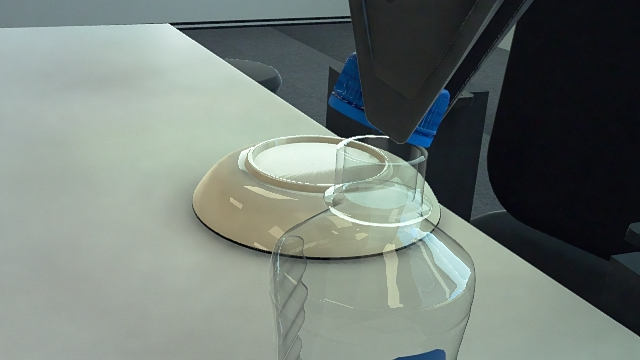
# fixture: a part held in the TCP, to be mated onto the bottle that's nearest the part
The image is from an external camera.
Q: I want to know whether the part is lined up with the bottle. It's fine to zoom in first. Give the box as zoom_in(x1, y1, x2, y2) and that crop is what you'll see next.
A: zoom_in(290, 40, 470, 220)
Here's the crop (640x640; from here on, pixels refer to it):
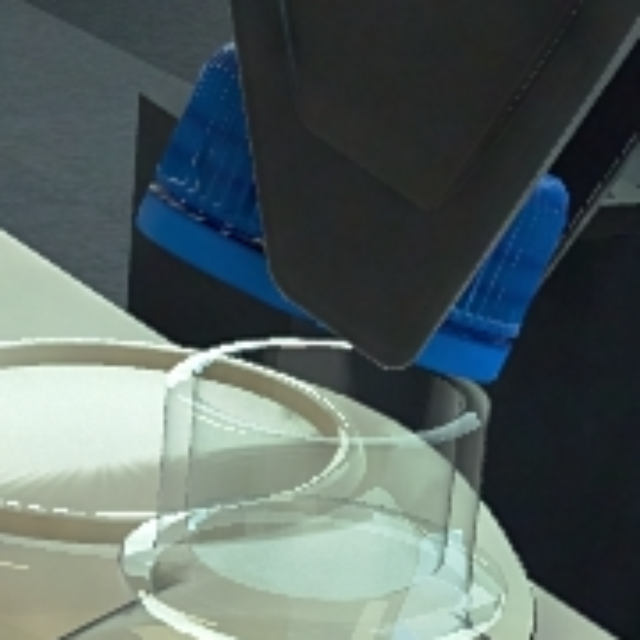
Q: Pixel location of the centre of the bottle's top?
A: (328, 388)
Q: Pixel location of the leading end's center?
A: (314, 299)
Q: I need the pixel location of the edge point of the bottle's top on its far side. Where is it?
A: (332, 337)
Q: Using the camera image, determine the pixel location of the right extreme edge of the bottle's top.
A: (491, 402)
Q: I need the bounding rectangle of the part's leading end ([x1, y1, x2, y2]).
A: [134, 219, 493, 382]
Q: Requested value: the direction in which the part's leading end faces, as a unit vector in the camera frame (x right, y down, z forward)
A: [-0.39, 0.90, 0.21]
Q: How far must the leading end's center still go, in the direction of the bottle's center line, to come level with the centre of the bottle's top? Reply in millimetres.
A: 7.3 mm
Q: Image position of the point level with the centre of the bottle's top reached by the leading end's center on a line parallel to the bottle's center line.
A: (307, 384)
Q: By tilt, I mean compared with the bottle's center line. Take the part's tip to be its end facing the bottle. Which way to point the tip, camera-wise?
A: Away from the camera.
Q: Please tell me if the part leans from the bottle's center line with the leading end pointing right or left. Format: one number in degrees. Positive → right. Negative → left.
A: -19
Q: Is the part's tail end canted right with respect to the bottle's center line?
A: yes
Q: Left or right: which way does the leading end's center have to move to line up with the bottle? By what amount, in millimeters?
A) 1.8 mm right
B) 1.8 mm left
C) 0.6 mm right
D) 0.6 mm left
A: A
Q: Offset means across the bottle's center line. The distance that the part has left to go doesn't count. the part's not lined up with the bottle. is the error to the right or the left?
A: to the left
